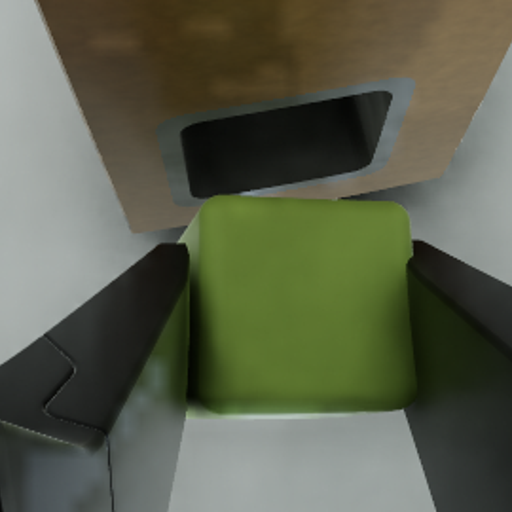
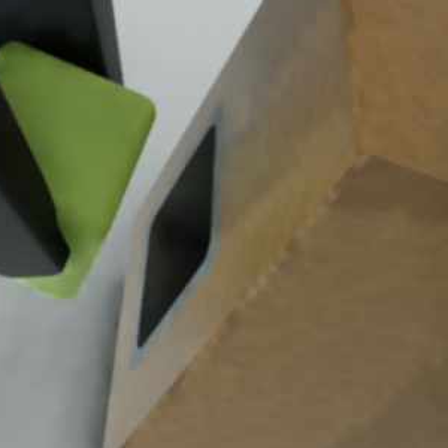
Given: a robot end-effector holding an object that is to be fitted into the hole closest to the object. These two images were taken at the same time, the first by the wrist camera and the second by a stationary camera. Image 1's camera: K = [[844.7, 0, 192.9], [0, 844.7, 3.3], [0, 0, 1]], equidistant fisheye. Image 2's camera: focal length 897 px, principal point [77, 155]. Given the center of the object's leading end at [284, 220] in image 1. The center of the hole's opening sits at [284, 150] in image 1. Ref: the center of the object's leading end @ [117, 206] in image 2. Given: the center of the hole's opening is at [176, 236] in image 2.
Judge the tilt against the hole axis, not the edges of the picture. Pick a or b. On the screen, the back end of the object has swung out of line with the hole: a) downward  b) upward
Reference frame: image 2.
b
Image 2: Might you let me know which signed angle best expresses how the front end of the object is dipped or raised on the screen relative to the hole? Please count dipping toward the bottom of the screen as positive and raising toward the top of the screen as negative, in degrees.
+4.8°
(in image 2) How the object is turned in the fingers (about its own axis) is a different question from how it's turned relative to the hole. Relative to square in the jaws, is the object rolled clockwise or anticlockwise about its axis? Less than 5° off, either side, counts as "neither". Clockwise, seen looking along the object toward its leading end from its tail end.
clockwise
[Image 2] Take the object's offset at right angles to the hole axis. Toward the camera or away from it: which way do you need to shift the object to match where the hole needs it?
Toward
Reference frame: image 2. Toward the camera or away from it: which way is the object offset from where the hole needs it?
Away
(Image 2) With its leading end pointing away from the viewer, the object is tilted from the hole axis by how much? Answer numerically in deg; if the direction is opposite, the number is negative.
-9.2
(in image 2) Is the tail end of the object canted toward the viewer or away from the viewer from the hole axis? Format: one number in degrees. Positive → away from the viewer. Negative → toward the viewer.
+9.2
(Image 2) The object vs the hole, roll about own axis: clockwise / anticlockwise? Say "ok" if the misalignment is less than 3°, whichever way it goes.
clockwise
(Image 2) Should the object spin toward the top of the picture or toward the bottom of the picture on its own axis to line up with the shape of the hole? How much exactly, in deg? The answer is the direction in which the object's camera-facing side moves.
up, 12.8°
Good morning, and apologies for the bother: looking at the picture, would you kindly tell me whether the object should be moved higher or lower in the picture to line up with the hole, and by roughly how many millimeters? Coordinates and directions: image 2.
Lower, by 1.4 mm
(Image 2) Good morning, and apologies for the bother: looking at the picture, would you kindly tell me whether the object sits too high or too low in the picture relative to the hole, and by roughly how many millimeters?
Too high, by 1.4 mm
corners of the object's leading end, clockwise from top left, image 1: [205, 188], [412, 196], [344, 245], [173, 238]
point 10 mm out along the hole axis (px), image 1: [299, 217]
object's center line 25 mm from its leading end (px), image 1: [287, 407]
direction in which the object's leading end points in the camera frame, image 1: [0.01, -0.87, 0.49]
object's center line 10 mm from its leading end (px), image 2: [58, 181]
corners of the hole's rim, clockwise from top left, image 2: [216, 116], [210, 253], [135, 356], [150, 222]
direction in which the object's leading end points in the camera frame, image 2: [0.92, 0.39, -0.04]
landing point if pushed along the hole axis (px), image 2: [176, 226]
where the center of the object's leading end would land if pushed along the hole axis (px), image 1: [270, 153]
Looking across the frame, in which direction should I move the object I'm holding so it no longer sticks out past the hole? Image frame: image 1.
To the right.
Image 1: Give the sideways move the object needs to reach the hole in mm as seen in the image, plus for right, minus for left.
+2.1 mm
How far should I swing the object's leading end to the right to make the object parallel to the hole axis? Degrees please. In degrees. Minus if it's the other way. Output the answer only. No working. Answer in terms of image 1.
-10.1
